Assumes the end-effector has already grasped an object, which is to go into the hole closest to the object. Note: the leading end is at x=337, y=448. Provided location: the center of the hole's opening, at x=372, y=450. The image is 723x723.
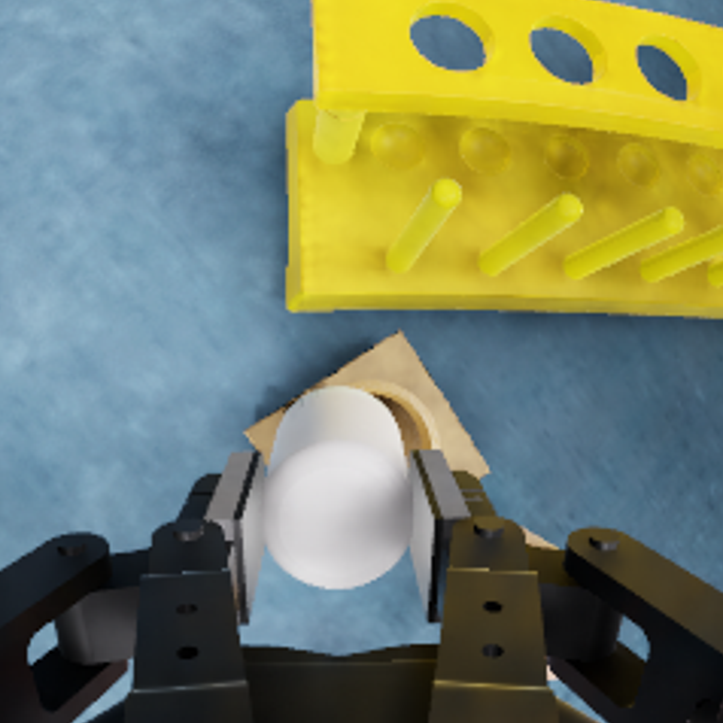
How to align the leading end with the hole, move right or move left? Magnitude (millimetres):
12 mm right

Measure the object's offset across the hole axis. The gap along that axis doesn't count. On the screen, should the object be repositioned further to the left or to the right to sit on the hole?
It should be repositioned further to the right.

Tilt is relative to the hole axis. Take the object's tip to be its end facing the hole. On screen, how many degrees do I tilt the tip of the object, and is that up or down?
13°, down

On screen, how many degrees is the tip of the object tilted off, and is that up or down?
13°, up

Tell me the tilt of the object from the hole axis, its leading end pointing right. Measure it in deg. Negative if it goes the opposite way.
5

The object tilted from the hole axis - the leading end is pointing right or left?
right
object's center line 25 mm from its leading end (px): x=339, y=473
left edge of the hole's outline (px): x=311, y=450

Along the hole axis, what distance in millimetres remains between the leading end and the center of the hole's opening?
Hard to tell from nearly end-on: probably 0 to 17 mm. A look from the side would settle it.
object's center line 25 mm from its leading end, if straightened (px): x=347, y=451
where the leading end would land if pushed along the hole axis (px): x=334, y=447
